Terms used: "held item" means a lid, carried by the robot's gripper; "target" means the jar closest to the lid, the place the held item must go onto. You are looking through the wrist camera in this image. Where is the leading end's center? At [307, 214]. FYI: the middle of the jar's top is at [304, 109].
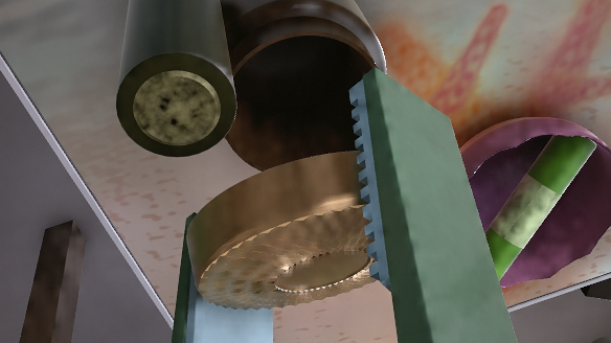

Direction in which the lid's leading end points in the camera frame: [-0.25, -0.86, 0.45]
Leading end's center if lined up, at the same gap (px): [335, 205]
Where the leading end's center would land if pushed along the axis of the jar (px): [281, 117]
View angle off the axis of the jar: 31 degrees
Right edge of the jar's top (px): [385, 85]
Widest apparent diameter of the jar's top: 169 px
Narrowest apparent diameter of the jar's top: 145 px
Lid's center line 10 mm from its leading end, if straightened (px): [315, 243]
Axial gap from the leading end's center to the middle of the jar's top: 44 mm
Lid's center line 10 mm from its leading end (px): [319, 255]
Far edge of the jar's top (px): [322, 174]
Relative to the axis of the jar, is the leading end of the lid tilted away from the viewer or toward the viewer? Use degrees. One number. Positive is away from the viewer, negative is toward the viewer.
-27
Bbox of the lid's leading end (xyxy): [186, 149, 424, 265]
